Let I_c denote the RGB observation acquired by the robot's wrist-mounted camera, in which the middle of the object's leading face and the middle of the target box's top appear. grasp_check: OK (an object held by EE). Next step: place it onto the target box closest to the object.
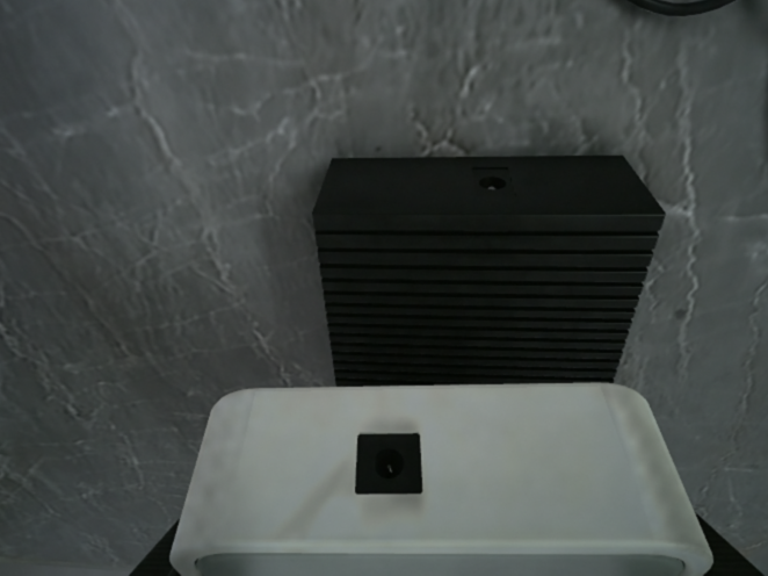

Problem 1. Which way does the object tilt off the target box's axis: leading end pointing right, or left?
Left

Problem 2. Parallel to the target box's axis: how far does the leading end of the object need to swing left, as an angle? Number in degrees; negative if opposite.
-3

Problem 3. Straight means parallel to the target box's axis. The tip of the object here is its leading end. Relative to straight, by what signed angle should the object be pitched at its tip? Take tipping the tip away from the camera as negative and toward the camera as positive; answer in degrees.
-8°

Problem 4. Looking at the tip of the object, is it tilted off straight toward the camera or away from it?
Toward

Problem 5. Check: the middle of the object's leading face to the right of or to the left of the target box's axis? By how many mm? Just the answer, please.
Left, 10.5 mm

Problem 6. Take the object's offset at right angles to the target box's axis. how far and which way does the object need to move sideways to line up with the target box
10.5 mm right

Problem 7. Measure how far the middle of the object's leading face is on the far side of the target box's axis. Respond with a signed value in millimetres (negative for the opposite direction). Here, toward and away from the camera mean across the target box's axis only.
-11.0

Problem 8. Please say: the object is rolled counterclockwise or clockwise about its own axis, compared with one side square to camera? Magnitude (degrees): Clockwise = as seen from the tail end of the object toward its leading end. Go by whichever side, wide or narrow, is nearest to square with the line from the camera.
Clockwise, 1°
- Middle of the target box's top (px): [465, 440]
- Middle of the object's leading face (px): [423, 512]
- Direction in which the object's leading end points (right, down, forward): [0.02, -0.67, 0.74]
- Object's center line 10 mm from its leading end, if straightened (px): [423, 561]
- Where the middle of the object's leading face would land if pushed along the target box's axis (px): [424, 413]
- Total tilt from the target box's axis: 9°
